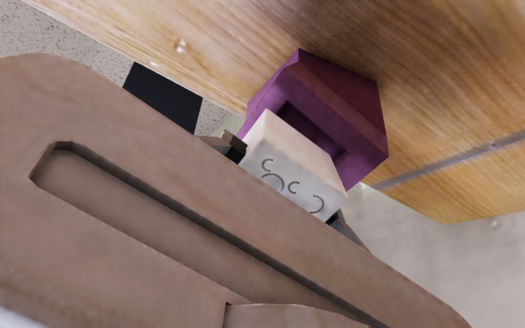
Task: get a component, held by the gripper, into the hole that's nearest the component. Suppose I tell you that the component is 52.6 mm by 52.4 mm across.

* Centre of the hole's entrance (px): (292, 154)
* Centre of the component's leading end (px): (274, 161)
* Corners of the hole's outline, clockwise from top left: (285, 99), (350, 153), (298, 201), (242, 155)
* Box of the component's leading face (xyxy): [220, 107, 330, 207]
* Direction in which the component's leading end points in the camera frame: [0.04, -0.43, 0.90]
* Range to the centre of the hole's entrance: 19.9 cm
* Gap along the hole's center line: 16.5 mm
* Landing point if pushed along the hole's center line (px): (281, 152)
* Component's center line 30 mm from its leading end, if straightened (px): (258, 182)
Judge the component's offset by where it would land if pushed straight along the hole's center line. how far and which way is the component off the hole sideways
8.3 mm left
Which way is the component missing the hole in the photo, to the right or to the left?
It's missing it to the left.
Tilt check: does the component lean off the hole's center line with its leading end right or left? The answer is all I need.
Left
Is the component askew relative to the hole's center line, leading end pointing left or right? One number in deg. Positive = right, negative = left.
-18
